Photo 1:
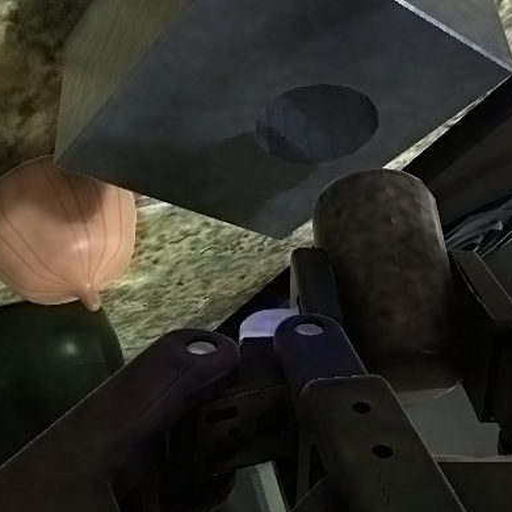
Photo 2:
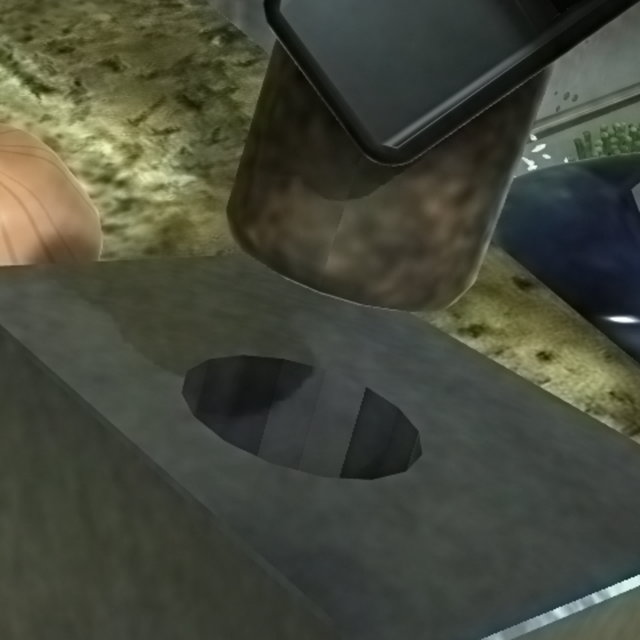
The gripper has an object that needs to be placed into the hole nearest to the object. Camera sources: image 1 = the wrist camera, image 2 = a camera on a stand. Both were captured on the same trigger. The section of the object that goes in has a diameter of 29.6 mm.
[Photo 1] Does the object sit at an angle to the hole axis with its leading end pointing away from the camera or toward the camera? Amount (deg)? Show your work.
If it were straight, the object would be seen about 57° from end-on
It's seen about 55° from end-on
Its tail end leans 57 - 55 = 2° toward the camera, so its leading end points away from the camera
=> away, 2°

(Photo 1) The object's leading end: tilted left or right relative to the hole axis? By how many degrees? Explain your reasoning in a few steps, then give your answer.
Leading end at (371, 198)
30 mm back along its center line: (386, 309)
If it were straight, that would be at (389, 311)
The difference has a component of 3.0 px left
At about 4.58 px/mm, that's 3.0 / 4.58 = 0.7 mm
Its tail end leans asin(0.7 / 30) = 1° that way, so its leading end points right
=> right, 1°

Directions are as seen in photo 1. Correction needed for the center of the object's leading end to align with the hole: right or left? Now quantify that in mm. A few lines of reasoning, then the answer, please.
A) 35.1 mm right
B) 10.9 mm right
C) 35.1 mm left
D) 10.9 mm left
Leading end at (371, 198), hole at (316, 126)
Gap along the axis ≈ 23.5 mm
Pushed straight in, it lands at (358, 123)
Its miss has a component of 42.3 px right
Scale that way ≈ 3.87 px/mm
Offset = 42.3 / 3.87 = 10.9 mm
=> D
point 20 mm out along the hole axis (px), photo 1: (324, 190)
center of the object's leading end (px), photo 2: (339, 270)
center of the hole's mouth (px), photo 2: (302, 411)
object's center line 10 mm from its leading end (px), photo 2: (365, 190)
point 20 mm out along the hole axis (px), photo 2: (341, 271)
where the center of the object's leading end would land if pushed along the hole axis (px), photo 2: (289, 447)
